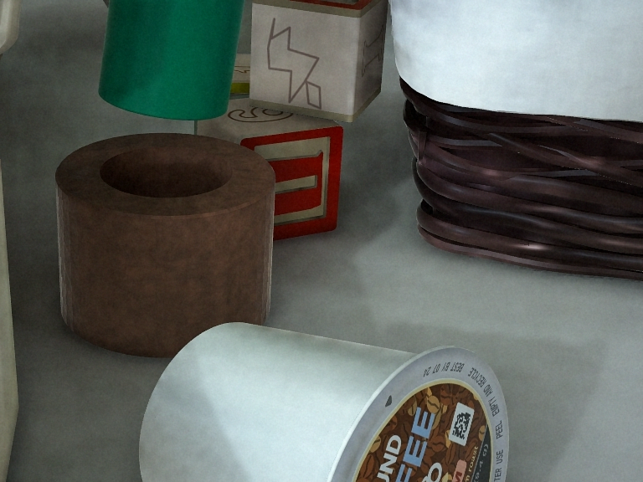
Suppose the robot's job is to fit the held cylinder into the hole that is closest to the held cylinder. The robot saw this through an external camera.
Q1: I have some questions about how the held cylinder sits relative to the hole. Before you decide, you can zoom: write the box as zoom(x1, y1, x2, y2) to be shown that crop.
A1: zoom(80, 0, 350, 270)
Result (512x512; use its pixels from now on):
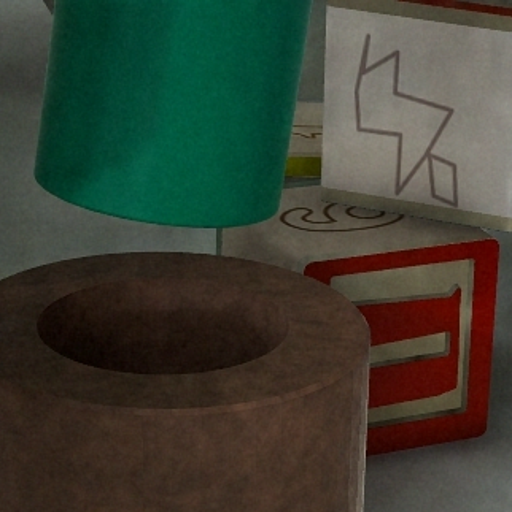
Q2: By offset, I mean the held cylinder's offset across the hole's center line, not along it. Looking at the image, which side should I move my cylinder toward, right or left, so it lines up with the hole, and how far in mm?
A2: Right, 0.8 mm
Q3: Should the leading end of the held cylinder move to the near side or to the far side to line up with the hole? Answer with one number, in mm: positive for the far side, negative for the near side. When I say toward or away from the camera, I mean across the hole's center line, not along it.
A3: 0.1
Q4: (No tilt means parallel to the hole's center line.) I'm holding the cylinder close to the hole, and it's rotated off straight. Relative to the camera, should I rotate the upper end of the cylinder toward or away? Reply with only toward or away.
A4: toward
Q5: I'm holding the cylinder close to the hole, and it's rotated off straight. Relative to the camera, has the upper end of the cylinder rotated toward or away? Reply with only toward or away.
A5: away
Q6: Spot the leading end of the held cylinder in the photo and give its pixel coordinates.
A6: (157, 192)
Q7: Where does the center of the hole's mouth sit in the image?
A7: (163, 323)
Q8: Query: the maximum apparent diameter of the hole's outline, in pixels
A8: 252
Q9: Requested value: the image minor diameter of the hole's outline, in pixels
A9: 97
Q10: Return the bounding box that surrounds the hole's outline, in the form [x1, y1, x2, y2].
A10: [36, 277, 289, 374]
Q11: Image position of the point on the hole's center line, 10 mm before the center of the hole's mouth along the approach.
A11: (164, 245)
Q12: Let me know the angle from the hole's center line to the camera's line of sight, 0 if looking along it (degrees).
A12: 67
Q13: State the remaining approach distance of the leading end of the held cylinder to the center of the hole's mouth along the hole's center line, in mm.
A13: 16.5 mm
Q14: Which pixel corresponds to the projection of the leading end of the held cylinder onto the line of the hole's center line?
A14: (164, 192)
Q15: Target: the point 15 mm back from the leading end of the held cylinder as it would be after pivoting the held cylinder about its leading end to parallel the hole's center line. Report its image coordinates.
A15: (157, 66)
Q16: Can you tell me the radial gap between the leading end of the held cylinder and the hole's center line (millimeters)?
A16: 0.8
